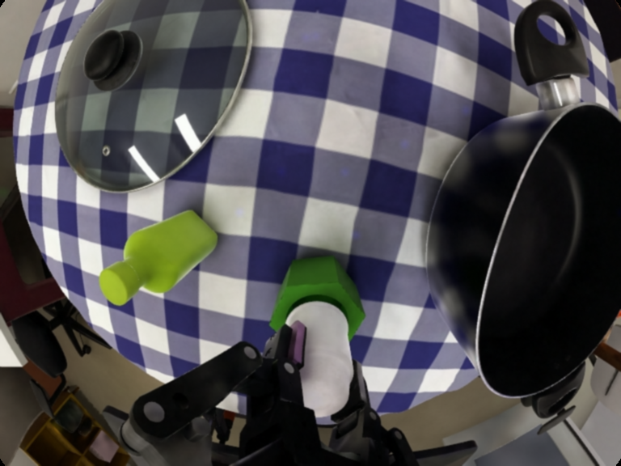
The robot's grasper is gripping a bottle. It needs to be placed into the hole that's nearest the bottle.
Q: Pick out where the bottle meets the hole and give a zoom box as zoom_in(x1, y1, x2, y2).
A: zoom_in(220, 250, 410, 440)
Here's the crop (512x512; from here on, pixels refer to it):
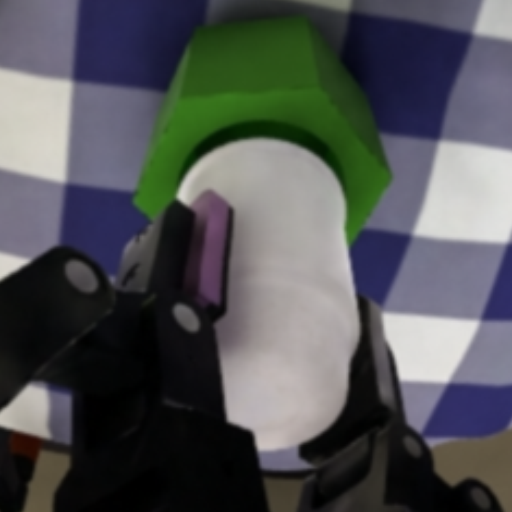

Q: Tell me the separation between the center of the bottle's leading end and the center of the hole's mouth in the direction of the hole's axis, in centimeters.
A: 0.61

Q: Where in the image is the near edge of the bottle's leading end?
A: (259, 137)

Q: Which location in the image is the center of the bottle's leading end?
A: (260, 213)

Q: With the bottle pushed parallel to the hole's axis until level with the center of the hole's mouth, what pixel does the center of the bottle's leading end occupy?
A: (260, 200)

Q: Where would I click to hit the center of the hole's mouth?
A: (261, 193)

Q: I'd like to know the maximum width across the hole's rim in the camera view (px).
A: 168

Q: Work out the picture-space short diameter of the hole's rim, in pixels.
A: 138

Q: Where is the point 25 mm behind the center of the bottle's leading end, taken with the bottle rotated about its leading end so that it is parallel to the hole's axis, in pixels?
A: (260, 273)

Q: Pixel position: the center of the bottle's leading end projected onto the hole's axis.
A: (261, 206)

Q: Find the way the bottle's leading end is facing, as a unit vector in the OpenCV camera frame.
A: [0.01, -0.18, 0.98]

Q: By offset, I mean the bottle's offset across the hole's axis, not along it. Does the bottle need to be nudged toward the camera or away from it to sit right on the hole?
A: Toward it

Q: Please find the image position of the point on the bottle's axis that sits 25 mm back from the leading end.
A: (260, 267)

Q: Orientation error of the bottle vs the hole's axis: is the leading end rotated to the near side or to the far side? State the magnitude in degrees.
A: 4.2 deg to the far side

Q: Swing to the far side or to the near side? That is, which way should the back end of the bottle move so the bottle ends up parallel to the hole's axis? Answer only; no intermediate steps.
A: Far side

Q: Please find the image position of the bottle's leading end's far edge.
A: (260, 280)

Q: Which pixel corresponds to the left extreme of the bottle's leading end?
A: (175, 212)

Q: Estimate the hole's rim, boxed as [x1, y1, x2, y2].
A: [177, 120, 345, 258]
